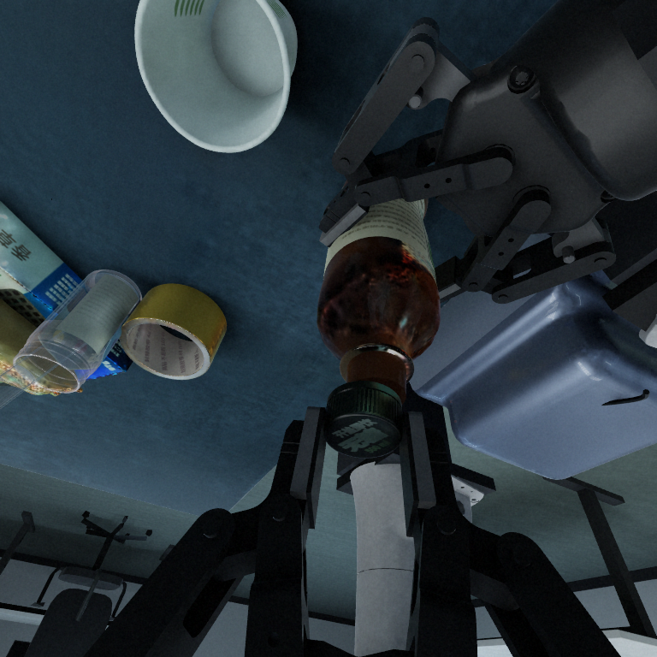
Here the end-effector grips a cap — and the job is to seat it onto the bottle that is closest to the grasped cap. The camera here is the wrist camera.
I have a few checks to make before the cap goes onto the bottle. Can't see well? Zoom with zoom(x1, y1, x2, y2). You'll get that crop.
zoom(290, 340, 440, 490)
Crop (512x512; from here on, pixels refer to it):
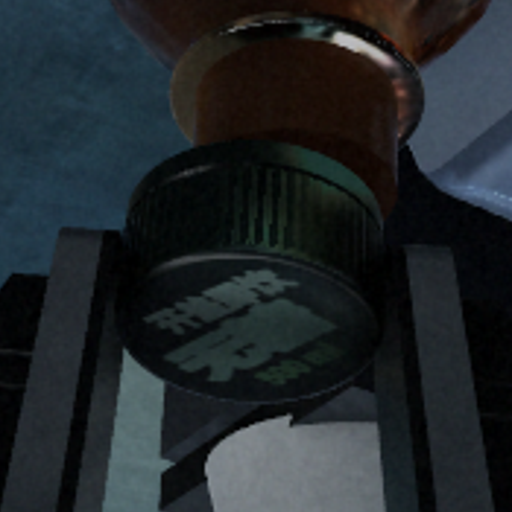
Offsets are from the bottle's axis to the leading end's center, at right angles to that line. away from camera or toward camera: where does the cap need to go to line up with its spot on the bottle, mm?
toward camera, 1.9 mm
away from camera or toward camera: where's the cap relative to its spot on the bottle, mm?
away from camera, 1.9 mm
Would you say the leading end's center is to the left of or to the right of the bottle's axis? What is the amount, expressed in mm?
4.8 mm left
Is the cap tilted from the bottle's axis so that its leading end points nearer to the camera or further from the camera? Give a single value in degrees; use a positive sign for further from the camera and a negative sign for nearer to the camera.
+4
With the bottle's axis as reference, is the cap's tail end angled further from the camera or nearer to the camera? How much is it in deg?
4 degrees nearer
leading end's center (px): [253, 223]
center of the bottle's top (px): [292, 193]
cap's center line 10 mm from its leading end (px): [251, 292]
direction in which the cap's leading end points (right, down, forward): [0.09, -0.64, 0.76]
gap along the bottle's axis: 3.2 mm
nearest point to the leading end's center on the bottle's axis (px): [293, 215]
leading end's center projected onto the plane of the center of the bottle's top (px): [253, 201]
